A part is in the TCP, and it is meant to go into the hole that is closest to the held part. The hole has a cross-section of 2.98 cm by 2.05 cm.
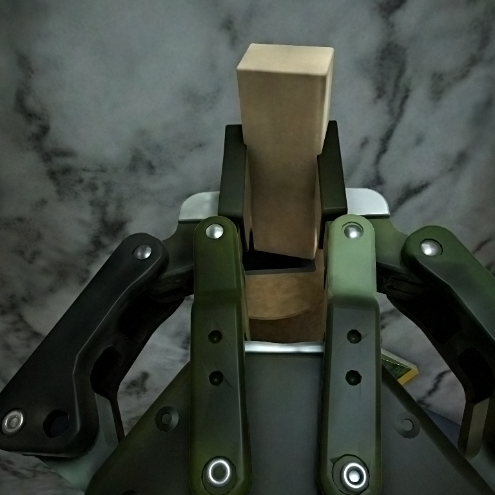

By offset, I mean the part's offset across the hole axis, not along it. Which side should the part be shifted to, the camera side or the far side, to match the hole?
The camera side, 1.3 mm.
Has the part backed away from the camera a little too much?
Yes
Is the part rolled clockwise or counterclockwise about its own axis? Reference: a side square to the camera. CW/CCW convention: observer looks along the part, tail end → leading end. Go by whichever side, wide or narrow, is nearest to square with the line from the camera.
Clockwise
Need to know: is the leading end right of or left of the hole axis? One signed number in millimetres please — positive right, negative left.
+8.0
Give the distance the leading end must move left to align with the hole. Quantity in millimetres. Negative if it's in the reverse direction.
+8.0
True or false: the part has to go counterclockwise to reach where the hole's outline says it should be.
True.
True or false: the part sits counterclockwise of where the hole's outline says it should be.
False.
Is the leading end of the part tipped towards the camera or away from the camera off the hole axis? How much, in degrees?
0°
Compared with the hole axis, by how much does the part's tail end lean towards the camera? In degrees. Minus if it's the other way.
0
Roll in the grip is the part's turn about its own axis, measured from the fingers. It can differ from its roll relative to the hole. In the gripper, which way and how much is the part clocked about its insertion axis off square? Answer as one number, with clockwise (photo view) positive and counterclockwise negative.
13°
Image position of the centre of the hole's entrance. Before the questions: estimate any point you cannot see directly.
(268,249)
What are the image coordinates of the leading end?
(287,241)
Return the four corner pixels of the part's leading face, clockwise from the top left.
(263,224), (320,232), (313,260), (253,250)
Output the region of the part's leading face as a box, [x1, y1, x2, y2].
[253, 224, 320, 260]
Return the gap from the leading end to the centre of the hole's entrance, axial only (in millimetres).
3.0 mm
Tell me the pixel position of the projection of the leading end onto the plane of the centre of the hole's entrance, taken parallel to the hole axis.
(287,246)
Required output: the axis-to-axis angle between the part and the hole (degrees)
0°
